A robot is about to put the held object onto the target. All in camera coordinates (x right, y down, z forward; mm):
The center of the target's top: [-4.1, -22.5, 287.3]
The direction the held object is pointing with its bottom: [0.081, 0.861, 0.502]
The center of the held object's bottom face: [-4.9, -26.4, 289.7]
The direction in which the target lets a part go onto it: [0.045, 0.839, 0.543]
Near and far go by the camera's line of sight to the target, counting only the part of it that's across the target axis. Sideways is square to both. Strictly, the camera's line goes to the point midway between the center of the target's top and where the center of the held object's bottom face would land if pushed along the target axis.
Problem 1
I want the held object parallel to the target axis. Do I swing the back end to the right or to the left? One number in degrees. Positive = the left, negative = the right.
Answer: -2.0
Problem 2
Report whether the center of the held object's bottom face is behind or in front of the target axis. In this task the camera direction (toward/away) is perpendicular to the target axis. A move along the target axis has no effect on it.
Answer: Behind
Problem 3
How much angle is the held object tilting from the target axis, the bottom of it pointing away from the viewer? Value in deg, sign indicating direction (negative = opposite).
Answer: -2.7
